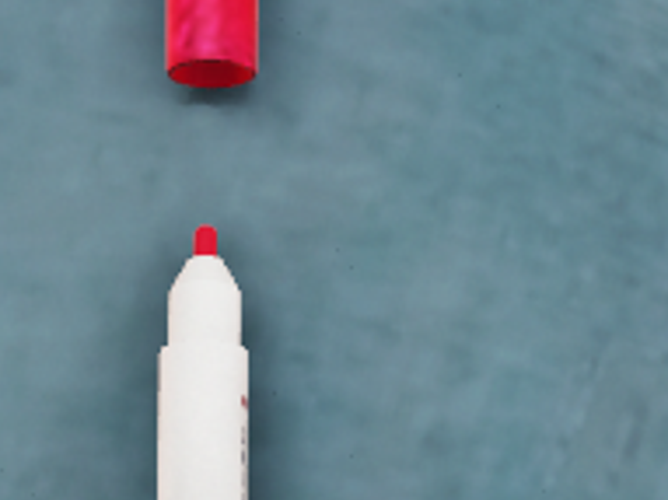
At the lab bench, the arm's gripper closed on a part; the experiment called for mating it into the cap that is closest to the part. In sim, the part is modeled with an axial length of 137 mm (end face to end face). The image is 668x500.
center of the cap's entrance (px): (212, 74)
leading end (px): (205, 227)

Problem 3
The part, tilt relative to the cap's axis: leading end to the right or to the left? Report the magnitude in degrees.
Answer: 1° right
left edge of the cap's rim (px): (172, 75)

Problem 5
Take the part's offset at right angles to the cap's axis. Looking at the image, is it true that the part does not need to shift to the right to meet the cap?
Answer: No

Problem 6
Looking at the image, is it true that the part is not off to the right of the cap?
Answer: Yes
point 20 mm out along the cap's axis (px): (211, 178)
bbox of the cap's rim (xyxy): [172, 61, 251, 86]

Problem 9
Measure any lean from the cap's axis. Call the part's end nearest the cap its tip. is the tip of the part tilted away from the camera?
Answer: yes
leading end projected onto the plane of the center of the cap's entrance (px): (206, 78)
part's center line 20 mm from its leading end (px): (204, 330)
